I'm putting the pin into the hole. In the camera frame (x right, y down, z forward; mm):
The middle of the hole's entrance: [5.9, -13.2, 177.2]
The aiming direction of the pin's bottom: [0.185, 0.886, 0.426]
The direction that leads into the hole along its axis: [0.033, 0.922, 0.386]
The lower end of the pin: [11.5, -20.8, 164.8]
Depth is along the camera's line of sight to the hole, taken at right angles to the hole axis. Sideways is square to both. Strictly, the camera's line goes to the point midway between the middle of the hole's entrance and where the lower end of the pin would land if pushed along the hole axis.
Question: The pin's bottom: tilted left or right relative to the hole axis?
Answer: right
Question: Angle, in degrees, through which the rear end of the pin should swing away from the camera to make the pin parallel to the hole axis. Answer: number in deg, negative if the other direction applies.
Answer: 3
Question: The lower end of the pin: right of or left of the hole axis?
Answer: right
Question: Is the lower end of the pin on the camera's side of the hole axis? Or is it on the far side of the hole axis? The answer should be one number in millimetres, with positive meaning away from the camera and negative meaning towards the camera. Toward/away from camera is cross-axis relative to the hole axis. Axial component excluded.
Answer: -8.3
